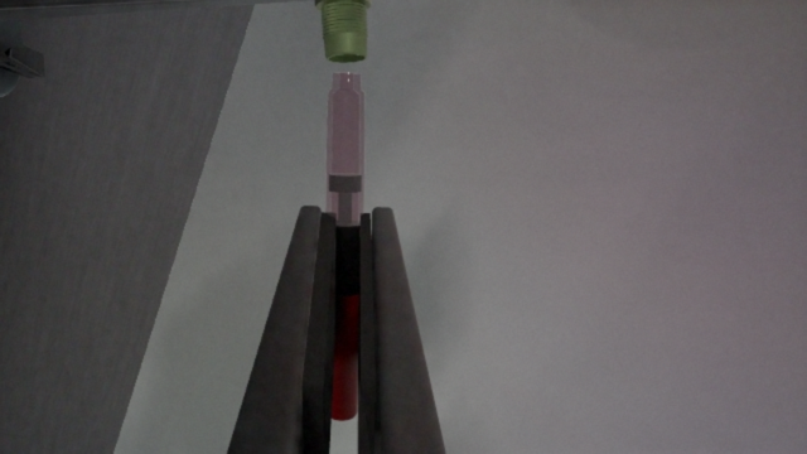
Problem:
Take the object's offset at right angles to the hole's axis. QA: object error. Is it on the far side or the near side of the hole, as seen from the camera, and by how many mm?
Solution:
Near side, 3.0 mm
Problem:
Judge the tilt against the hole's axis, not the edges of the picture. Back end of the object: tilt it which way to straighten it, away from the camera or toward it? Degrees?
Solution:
Toward the camera, 8°
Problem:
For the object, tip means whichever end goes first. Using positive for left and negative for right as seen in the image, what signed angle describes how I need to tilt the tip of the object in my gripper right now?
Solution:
4°
